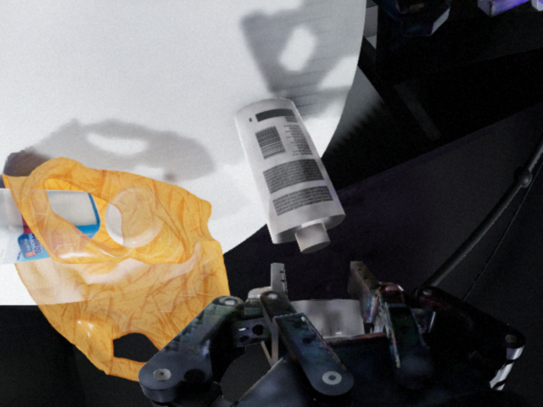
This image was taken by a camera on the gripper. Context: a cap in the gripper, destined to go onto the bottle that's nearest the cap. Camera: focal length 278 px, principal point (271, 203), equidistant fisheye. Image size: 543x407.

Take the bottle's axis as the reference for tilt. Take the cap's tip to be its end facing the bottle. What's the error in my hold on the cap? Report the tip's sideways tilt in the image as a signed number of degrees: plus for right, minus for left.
14°

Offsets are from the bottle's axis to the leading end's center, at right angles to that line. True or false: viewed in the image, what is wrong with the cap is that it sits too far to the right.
False

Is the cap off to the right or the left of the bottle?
It's off to the left.

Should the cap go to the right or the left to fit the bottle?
It should go to the right.

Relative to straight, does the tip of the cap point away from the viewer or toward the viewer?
away

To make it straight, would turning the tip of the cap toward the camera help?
Yes
